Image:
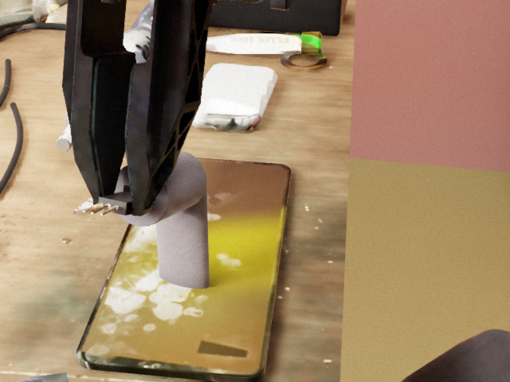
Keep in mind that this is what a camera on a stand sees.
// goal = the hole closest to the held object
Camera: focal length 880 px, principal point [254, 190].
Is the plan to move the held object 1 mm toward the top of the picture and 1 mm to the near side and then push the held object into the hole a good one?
Not yet. Tilt the held object's back end 4 deg toward the bottom of the picture, pivoting on its leading end. Then make that move, and push it straight in.

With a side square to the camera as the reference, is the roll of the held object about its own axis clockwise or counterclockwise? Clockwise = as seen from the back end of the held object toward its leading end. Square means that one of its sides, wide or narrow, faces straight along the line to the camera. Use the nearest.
clockwise
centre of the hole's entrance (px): [139, 195]
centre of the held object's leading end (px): [137, 200]
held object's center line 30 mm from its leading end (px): [94, 211]
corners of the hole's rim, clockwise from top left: [123, 185], [155, 191], [154, 205], [122, 198]
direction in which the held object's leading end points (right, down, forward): [0.34, -0.11, 0.93]
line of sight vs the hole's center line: 28 deg
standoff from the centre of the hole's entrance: 1 mm
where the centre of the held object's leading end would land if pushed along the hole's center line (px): [139, 199]
